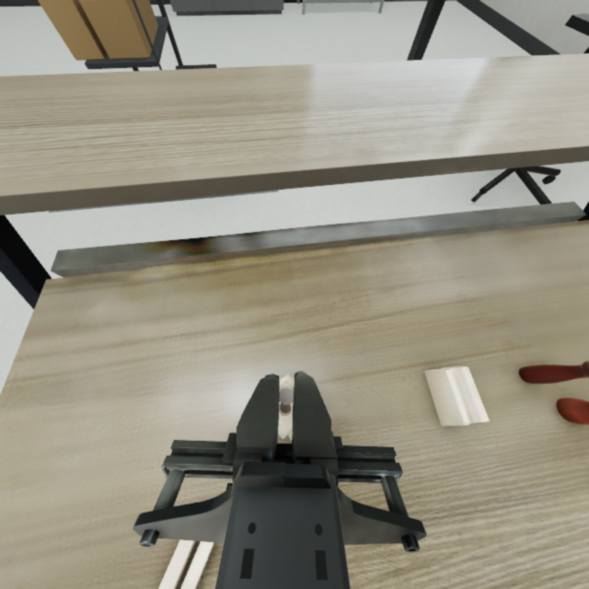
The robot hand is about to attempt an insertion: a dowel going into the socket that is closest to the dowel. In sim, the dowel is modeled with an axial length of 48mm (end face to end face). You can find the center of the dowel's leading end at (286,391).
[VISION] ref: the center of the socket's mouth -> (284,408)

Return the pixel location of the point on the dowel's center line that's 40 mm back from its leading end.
(286,395)

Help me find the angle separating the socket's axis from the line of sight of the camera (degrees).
4°

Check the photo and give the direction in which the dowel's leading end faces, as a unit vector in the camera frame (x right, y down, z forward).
[-0.04, 0.37, 0.93]

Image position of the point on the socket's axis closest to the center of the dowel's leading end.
(284,408)

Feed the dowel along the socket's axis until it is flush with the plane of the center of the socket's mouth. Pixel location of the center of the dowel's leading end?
(286,391)

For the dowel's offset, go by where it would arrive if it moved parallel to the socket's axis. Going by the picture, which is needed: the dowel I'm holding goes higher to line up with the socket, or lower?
lower

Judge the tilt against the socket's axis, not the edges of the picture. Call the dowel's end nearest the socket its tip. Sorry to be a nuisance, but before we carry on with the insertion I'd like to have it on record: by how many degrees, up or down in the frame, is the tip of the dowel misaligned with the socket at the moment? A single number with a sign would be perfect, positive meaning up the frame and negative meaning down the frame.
+3°

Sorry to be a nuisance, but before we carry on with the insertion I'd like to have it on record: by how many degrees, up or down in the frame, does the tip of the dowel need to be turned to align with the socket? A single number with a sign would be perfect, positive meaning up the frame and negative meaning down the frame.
-3°

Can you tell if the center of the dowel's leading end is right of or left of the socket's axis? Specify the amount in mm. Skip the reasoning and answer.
right, 1 mm

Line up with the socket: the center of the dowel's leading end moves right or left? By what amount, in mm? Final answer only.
left, 1 mm

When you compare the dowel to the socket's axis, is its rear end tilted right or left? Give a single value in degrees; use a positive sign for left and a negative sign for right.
-1
